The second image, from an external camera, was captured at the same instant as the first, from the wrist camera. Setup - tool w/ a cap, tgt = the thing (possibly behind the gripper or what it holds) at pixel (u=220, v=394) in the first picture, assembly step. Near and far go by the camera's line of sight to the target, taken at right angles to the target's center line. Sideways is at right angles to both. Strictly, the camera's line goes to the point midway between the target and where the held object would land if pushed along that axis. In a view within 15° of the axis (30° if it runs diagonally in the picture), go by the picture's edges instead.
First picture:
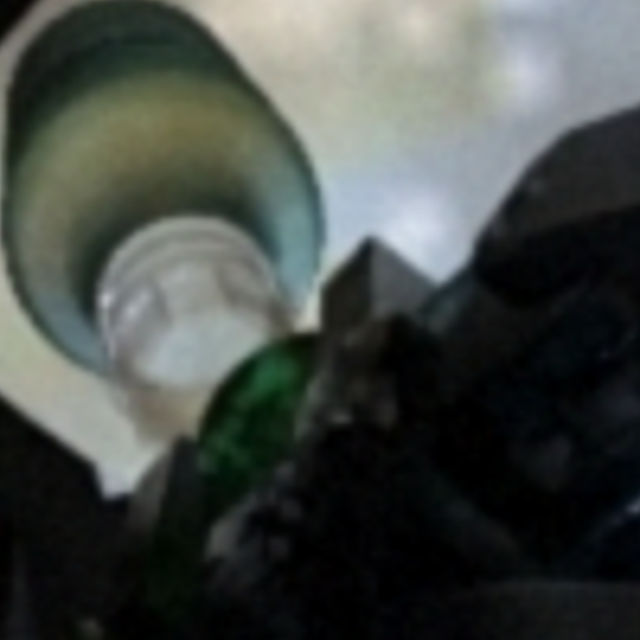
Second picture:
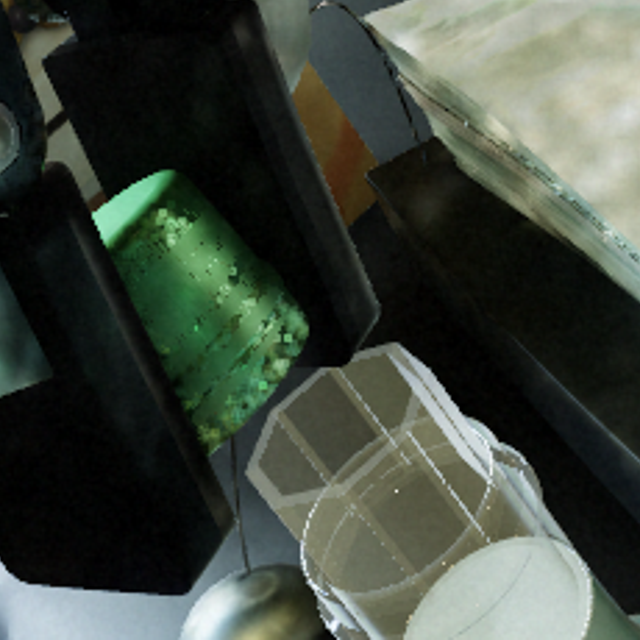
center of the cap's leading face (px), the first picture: x=315, y=430
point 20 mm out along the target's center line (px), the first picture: x=245, y=469
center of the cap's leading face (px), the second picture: x=208, y=406
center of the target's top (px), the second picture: x=336, y=423
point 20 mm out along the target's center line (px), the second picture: x=222, y=273
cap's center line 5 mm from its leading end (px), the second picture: x=174, y=367
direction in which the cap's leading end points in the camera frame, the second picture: [0.62, 0.77, 0.17]
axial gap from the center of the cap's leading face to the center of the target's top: 0.009 m
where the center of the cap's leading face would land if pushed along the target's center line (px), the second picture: x=259, y=469
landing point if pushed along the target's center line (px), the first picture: x=300, y=398
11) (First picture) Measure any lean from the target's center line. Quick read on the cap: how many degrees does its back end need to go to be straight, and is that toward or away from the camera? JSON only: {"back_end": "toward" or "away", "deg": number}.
{"back_end": "toward", "deg": 13}
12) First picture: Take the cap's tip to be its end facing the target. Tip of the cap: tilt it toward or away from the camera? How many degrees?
Away, 13°
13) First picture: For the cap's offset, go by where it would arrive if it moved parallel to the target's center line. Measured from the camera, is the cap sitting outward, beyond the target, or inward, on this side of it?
Outward
